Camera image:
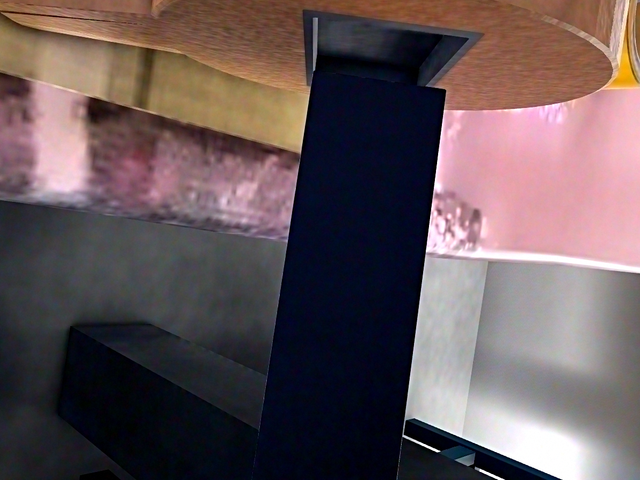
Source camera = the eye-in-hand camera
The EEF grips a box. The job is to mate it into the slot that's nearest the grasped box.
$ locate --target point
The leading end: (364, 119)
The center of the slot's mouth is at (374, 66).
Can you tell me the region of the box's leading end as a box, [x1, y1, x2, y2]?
[309, 68, 447, 153]

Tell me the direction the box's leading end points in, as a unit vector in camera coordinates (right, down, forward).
[0.15, -0.98, 0.10]

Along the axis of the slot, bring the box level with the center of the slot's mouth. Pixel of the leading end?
(371, 70)

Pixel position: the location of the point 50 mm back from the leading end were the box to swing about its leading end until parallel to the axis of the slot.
(343, 275)

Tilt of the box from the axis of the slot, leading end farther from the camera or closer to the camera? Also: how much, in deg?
Farther, 7°

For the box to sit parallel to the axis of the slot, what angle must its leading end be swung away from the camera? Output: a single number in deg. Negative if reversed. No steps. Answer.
-7

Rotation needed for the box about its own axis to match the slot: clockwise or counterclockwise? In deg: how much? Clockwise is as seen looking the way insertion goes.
0°

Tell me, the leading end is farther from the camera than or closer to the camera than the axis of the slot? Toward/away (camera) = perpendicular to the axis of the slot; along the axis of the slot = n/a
Farther

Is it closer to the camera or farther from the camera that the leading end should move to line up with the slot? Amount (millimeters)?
Closer, 6.1 mm

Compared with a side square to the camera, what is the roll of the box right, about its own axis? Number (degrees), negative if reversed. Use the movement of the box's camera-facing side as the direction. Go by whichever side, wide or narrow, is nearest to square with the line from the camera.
+4

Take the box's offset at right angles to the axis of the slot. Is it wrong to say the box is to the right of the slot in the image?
Yes

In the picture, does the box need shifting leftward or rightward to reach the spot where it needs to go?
It needs shifting rightward.
